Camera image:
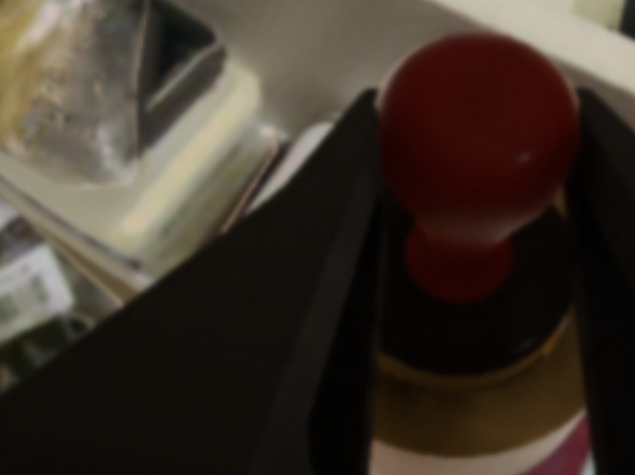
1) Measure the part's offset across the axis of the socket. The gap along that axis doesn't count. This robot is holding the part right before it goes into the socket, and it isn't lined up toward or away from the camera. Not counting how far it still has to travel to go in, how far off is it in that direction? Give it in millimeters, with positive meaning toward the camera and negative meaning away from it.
+2.6 mm

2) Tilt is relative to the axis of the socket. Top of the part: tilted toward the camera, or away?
Toward

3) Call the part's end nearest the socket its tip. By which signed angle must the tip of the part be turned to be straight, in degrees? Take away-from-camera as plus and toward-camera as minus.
-3.8°
